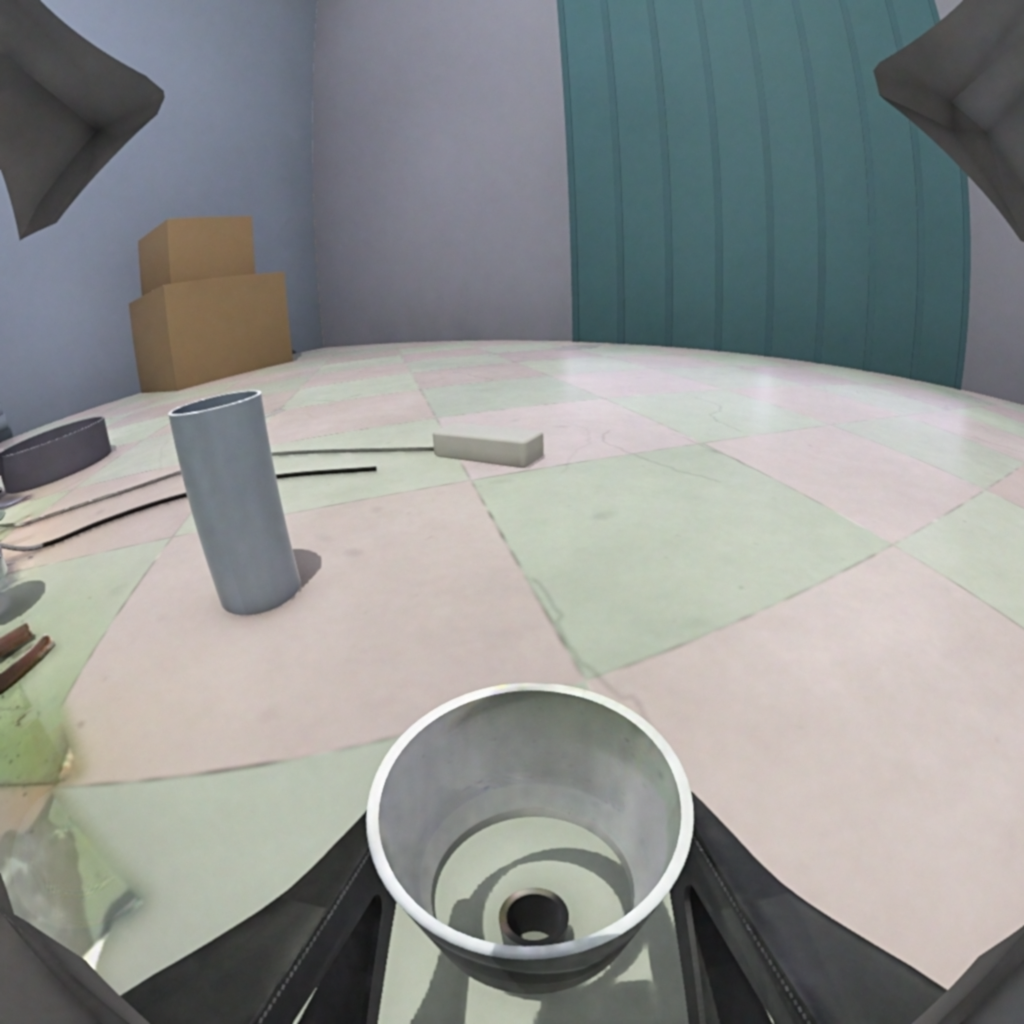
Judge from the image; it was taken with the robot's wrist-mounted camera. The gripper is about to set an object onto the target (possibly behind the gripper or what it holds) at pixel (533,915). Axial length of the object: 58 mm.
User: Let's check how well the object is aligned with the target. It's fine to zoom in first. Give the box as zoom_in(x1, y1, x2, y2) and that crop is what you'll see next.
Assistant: zoom_in(360, 654, 730, 1024)
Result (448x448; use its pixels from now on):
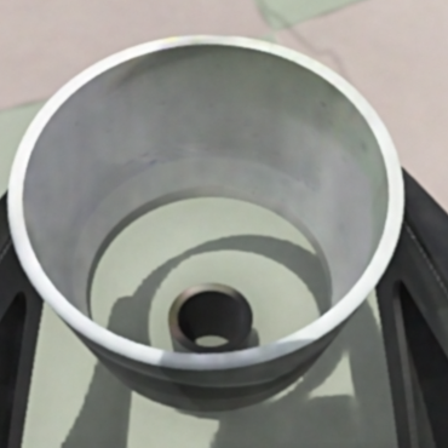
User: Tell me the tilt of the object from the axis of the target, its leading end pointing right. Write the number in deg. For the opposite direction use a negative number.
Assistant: 0
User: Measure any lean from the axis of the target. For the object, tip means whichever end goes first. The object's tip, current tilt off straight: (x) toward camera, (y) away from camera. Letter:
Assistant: y
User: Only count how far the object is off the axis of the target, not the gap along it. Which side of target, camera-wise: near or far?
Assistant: Far.
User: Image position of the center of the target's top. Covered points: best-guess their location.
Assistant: (210, 317)
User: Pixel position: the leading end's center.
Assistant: (209, 295)
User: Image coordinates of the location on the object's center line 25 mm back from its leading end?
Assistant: (208, 258)
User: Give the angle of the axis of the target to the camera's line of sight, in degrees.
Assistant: 20
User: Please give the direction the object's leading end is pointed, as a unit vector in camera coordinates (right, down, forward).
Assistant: [0.04, 0.87, 0.49]
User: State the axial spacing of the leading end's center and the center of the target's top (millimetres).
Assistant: 3.9
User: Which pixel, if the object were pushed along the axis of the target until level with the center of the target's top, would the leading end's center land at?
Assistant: (209, 301)
